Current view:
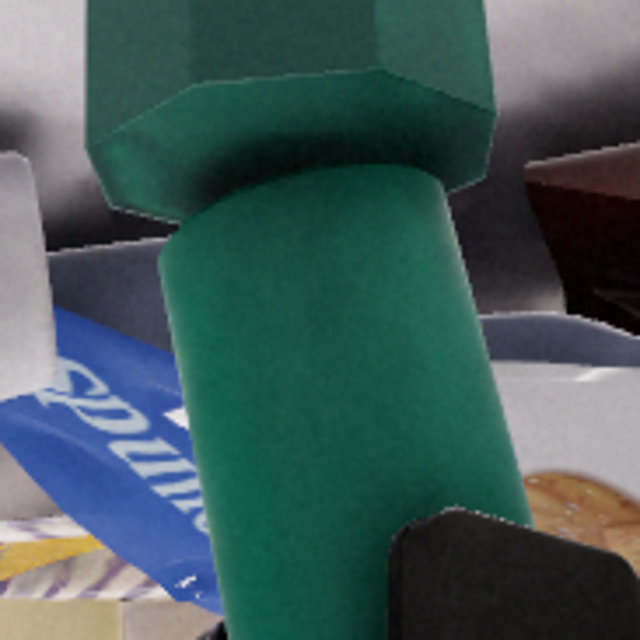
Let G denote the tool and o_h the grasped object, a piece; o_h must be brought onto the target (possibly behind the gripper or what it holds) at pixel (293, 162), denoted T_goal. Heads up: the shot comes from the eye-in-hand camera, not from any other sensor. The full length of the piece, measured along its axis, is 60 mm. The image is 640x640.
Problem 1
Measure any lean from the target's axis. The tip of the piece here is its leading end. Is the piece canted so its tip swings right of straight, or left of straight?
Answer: Left

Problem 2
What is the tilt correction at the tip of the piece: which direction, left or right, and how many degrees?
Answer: Right, 11°

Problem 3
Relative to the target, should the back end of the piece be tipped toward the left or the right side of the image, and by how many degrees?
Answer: Toward the left side, 11 degrees

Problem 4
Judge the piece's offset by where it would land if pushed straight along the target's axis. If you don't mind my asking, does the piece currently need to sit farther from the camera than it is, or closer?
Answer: closer
